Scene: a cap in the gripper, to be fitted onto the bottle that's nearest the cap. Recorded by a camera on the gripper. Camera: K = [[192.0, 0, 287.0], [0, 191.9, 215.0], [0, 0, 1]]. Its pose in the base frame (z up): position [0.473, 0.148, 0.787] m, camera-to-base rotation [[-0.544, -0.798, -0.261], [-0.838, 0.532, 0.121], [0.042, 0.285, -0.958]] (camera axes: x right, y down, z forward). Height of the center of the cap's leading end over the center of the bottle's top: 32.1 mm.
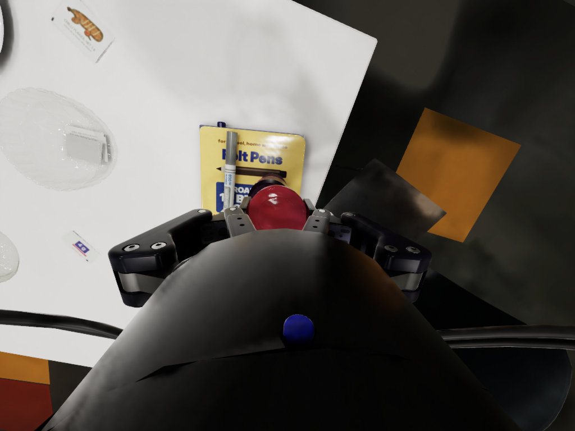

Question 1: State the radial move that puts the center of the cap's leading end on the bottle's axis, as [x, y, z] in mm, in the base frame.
[5.3, 7.0, 0.0]
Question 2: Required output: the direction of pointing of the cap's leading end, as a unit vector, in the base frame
[-0.07, 0.06, -1.00]
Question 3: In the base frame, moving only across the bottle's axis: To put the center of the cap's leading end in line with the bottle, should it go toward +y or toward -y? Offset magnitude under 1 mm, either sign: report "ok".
+y
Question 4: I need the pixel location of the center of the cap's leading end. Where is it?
(277,212)
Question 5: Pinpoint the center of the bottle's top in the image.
(269,203)
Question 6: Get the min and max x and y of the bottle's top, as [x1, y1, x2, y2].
[249, 184, 288, 222]
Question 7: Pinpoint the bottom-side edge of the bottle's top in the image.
(269,222)
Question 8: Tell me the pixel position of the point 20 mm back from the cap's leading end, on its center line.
(277,216)
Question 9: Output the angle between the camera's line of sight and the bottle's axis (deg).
13 degrees
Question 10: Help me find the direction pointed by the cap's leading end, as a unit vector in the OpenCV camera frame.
[-0.06, -0.20, 0.98]
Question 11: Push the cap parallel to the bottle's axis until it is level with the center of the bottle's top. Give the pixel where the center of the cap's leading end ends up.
(277,204)
